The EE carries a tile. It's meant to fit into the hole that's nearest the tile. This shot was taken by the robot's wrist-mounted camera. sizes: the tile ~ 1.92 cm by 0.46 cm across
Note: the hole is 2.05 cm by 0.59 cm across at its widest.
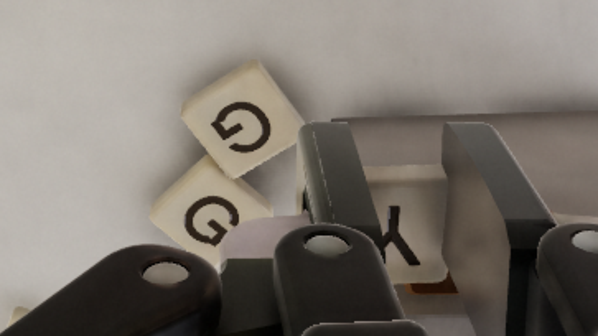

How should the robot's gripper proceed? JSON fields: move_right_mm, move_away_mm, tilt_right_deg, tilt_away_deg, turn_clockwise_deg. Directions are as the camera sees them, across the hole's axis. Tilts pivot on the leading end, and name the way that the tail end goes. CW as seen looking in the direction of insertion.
{"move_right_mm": 14.1, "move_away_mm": 3.5, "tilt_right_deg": -3, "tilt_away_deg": 1, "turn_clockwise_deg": 5}

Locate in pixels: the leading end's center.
[383, 277]

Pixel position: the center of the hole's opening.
[475, 281]

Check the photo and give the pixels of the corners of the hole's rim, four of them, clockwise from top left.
[407, 271], [536, 268], [546, 291], [412, 294]

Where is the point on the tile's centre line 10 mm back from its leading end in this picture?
[387, 224]

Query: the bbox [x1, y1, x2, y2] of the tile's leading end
[320, 266, 448, 289]

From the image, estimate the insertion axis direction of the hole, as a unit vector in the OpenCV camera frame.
[0.05, 0.93, 0.35]

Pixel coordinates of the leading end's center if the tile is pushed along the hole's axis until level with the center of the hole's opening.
[383, 286]
